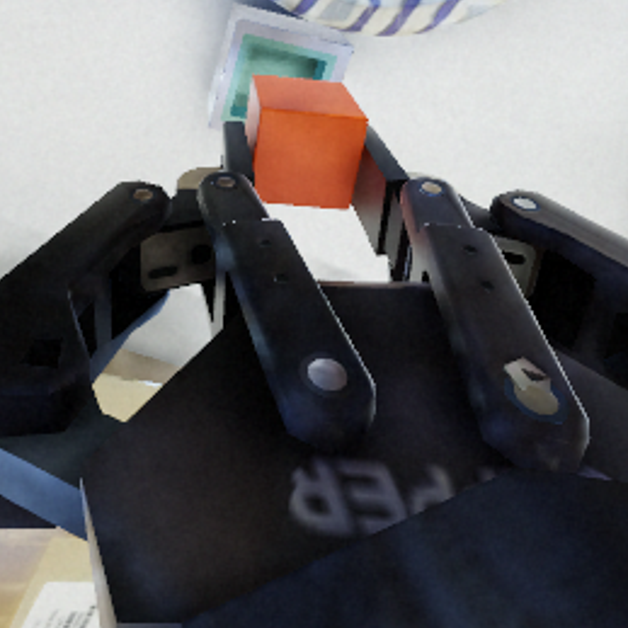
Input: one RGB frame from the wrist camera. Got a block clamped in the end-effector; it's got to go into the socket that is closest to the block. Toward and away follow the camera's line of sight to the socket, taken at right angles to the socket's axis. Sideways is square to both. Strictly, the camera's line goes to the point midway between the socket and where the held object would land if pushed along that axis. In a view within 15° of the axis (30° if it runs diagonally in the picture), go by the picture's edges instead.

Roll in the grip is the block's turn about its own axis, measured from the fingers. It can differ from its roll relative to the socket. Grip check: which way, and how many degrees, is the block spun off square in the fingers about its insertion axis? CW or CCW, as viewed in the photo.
CW 4°
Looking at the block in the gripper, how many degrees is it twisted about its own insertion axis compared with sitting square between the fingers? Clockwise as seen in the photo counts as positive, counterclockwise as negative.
4°
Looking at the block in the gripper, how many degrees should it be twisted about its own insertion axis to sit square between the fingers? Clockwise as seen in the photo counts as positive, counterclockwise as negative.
-4°
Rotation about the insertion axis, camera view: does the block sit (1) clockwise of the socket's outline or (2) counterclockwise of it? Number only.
2
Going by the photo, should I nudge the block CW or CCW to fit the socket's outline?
Nudge it 8° CW.
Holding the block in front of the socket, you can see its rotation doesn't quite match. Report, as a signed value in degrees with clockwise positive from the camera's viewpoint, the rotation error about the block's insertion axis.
-8 degrees
